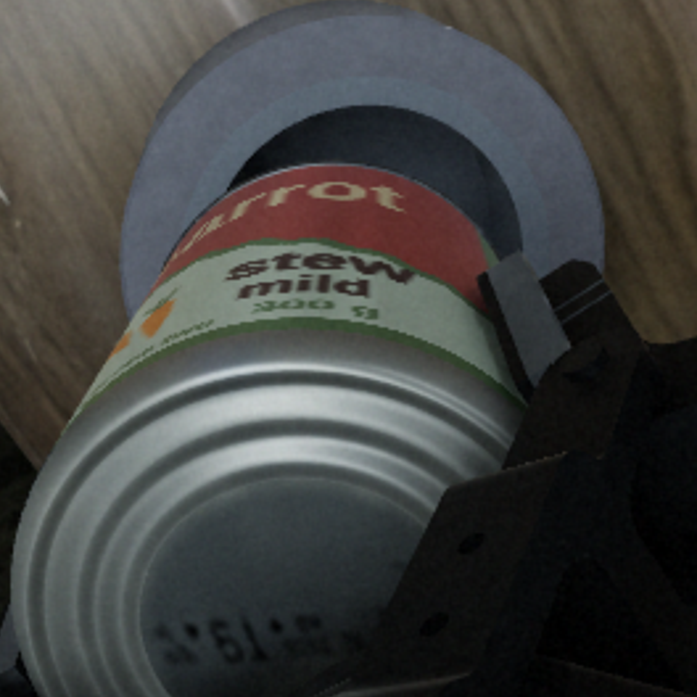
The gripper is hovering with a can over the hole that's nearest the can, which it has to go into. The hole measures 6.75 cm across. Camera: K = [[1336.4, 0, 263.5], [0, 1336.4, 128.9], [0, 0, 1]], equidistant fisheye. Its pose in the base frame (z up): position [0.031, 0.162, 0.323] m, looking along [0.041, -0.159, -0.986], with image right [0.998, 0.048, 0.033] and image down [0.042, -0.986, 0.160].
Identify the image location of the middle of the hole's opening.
(367, 262)

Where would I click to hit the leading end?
(334, 342)

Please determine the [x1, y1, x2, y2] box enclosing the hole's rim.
[207, 104, 522, 411]

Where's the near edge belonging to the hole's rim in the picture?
(316, 113)

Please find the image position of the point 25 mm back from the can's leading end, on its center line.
(329, 390)

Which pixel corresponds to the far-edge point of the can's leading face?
(389, 504)

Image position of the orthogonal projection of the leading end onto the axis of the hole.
(396, 332)

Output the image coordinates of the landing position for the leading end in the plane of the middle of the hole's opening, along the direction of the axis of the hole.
(315, 270)

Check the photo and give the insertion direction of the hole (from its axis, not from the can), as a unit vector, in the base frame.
[0.00, 0.00, -1.00]

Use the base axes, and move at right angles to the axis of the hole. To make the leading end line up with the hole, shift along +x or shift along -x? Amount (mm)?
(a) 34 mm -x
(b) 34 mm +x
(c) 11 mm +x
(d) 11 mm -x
c

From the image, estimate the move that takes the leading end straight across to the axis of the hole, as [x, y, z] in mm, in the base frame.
[11.0, 2.2, 0.0]

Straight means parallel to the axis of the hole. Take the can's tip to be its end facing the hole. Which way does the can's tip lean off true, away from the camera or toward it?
Away

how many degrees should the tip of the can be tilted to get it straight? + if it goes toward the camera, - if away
+3°

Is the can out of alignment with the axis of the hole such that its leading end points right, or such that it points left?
Right

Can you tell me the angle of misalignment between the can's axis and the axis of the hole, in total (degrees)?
7
